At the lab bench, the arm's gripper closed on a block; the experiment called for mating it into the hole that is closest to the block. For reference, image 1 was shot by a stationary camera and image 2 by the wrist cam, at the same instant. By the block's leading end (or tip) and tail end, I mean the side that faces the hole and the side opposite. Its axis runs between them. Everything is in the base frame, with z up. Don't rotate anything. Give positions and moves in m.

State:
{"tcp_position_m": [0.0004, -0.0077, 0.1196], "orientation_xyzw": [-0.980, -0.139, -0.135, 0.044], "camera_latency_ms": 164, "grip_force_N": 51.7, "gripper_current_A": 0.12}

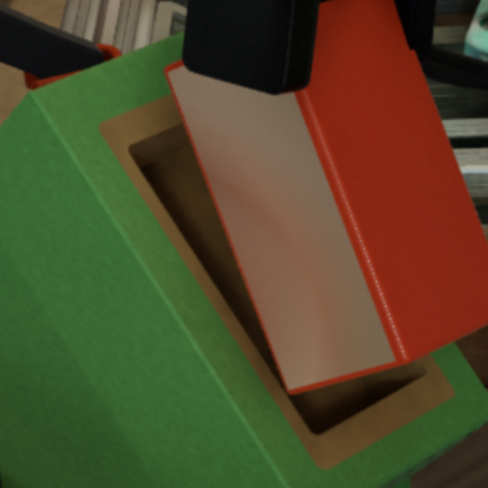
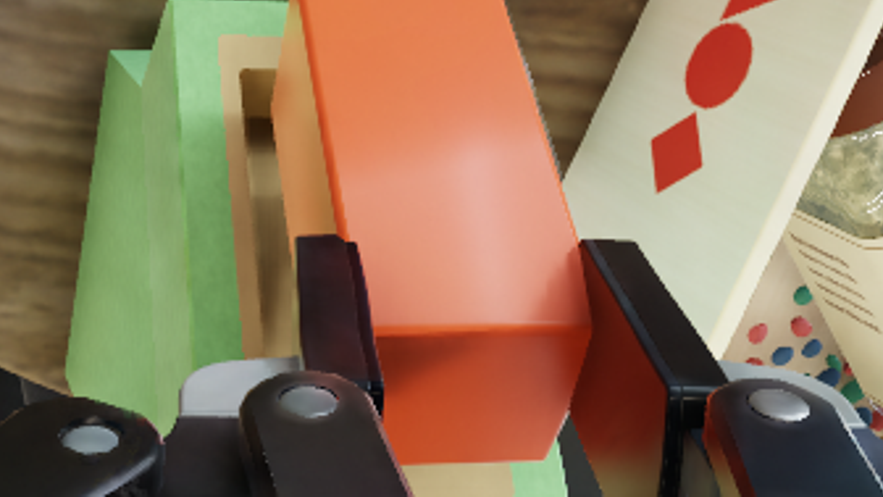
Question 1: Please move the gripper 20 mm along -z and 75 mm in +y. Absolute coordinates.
[0.0004, 0.0673, 0.0996]
